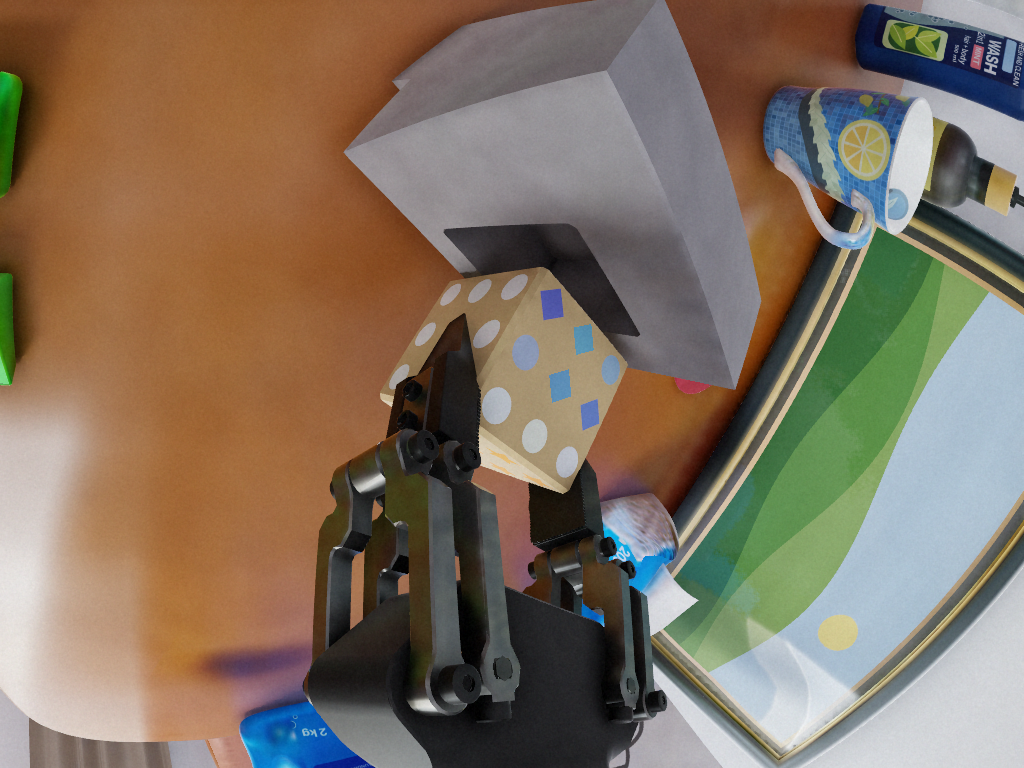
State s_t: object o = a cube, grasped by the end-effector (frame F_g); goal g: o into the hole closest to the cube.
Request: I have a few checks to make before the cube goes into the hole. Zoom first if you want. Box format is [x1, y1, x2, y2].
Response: [320, 130, 690, 500]
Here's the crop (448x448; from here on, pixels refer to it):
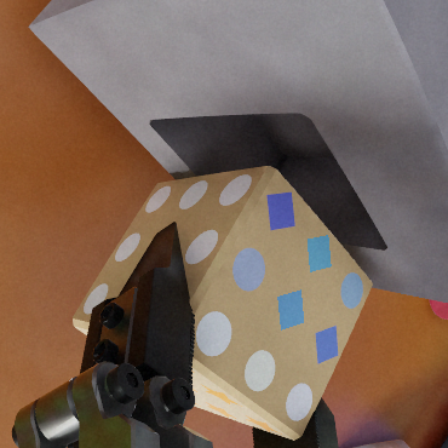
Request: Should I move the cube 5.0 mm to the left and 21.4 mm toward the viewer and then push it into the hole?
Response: Not yet. Tilt the cube's tail end 3° away from the viewer, pivoting on its leading end. Turn it 10° clockwise, as seen from its tail end. Then make that move, and slide it straight in.
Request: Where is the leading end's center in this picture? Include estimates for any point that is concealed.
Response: (264, 228)
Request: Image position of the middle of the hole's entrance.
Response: (268, 183)
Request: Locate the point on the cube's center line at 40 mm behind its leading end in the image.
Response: (202, 342)
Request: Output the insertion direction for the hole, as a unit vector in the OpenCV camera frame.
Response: [0.45, -0.86, 0.25]
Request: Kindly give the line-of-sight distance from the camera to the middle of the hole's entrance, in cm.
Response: 15.8 cm
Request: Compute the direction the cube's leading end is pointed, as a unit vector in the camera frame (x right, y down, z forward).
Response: [0.45, -0.84, 0.30]
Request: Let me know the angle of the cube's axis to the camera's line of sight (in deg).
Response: 64°
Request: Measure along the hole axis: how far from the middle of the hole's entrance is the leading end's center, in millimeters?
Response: 3.2 mm
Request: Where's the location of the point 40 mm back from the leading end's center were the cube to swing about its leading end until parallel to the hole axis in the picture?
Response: (203, 344)
